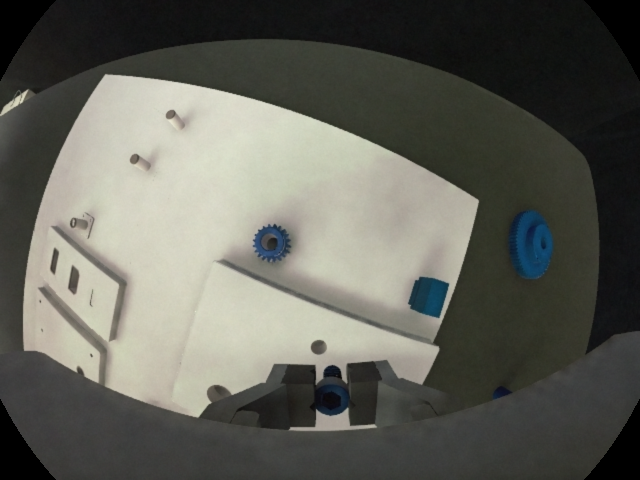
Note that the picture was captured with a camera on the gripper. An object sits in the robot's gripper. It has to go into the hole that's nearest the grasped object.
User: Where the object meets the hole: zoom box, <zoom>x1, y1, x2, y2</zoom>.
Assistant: <zoom>280, 340, 380, 440</zoom>
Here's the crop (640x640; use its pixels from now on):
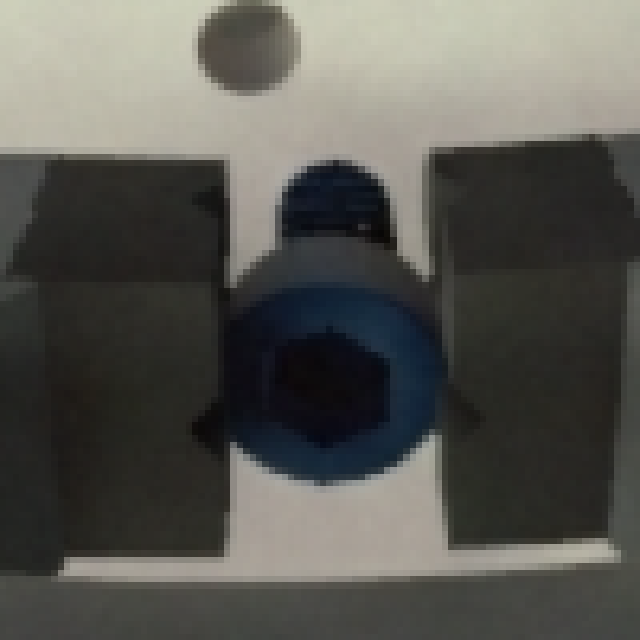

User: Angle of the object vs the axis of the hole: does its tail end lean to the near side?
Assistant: yes

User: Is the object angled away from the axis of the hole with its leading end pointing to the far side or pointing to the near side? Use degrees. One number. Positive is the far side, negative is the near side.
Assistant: 7.0

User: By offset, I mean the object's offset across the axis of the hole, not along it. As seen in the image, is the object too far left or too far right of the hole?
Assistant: Too far right

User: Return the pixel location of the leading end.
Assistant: (335, 210)

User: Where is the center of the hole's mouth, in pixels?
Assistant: (249, 47)

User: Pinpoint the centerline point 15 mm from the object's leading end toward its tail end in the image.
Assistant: (332, 294)

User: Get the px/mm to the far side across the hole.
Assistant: 10.2

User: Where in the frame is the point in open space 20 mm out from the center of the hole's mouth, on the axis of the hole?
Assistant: (266, 133)

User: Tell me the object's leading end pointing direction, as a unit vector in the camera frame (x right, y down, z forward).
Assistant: [0.06, 0.18, 0.98]

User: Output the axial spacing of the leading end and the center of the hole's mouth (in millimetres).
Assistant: 34

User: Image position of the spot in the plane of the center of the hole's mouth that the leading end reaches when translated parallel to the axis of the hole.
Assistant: (290, 46)

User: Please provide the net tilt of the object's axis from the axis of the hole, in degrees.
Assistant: 9.1

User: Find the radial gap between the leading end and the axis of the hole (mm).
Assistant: 4
